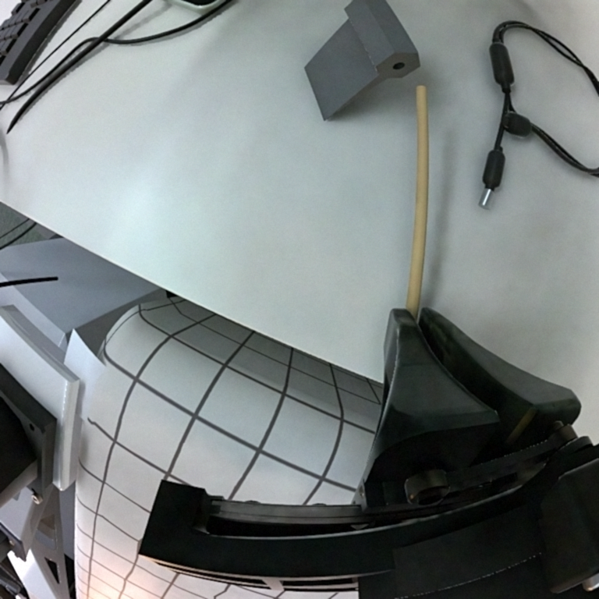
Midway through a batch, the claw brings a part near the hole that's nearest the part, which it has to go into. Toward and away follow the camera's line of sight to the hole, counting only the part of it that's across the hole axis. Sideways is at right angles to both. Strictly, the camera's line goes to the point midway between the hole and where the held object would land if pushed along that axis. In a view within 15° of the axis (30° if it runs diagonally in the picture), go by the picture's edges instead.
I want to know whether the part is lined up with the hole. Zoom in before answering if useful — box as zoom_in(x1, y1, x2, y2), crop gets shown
zoom_in(370, 50, 490, 170)
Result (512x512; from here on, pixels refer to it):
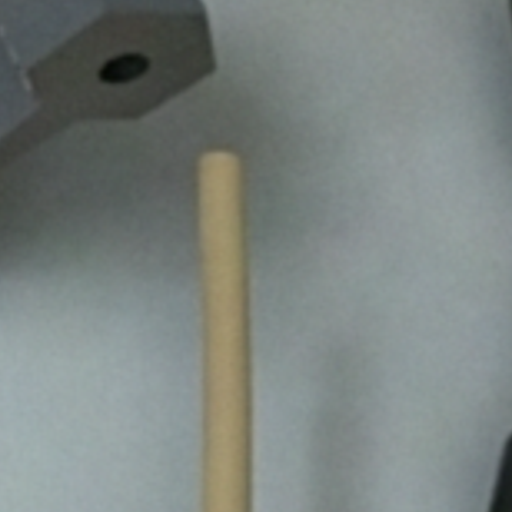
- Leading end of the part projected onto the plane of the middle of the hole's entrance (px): (184, 89)
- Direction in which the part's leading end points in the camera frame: [0.05, -0.97, -0.23]
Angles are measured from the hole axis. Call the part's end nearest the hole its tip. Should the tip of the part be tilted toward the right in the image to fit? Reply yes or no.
no
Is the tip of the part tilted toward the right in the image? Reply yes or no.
yes
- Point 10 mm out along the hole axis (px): (164, 150)
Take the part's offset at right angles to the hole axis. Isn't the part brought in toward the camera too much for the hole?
No
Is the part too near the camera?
No
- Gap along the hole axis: 9.2 mm
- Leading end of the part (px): (219, 162)
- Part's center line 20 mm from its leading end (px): (226, 345)
